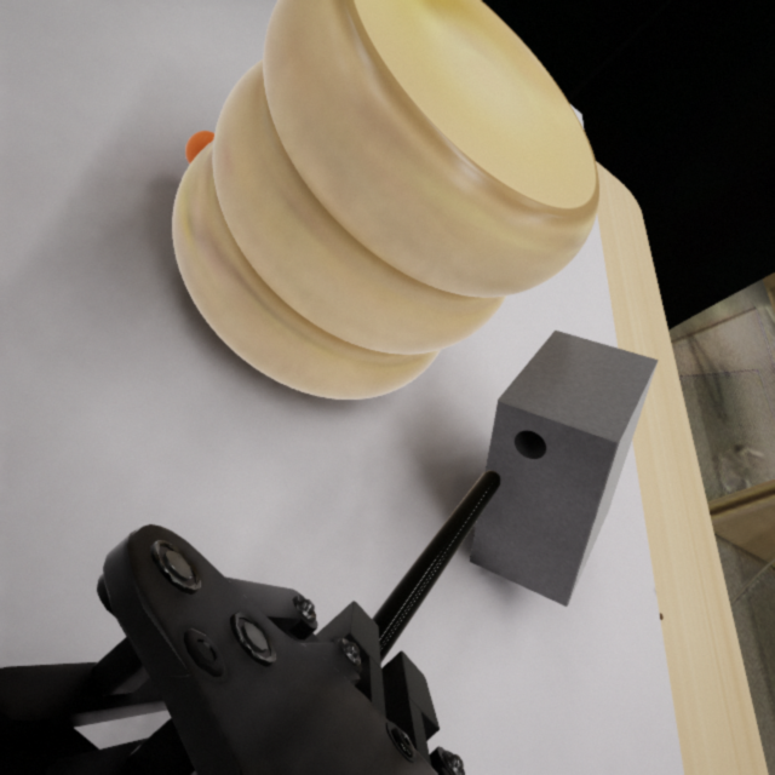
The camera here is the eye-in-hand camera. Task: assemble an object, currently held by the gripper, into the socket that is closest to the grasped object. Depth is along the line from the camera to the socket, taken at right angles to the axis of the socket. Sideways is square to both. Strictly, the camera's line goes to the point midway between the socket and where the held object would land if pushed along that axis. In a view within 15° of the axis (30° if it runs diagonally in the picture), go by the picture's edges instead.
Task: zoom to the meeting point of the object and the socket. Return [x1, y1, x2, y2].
[440, 410, 590, 560]
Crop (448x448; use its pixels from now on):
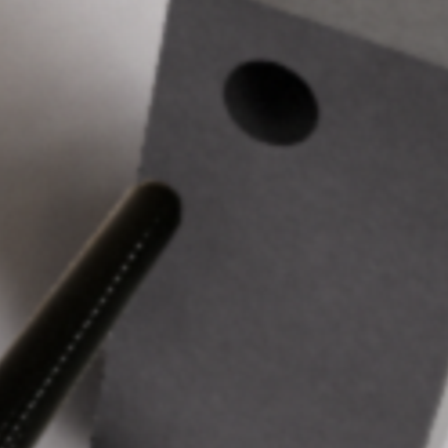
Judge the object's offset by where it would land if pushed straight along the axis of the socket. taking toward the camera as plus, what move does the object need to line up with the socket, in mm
+3.7 mm
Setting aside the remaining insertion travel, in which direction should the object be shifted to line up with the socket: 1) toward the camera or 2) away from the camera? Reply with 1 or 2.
1
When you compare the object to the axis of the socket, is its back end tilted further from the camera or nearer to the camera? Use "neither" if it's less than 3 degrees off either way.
neither
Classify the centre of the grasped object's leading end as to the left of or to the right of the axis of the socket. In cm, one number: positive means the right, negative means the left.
-0.34
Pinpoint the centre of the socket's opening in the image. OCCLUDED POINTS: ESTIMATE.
(270, 103)
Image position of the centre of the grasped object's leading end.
(164, 194)
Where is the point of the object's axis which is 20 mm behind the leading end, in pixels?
(74, 321)
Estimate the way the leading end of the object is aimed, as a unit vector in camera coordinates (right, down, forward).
[0.51, -0.44, 0.74]
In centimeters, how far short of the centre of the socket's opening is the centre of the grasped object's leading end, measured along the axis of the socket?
1.56 cm
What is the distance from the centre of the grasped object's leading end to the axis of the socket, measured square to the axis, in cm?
0.50
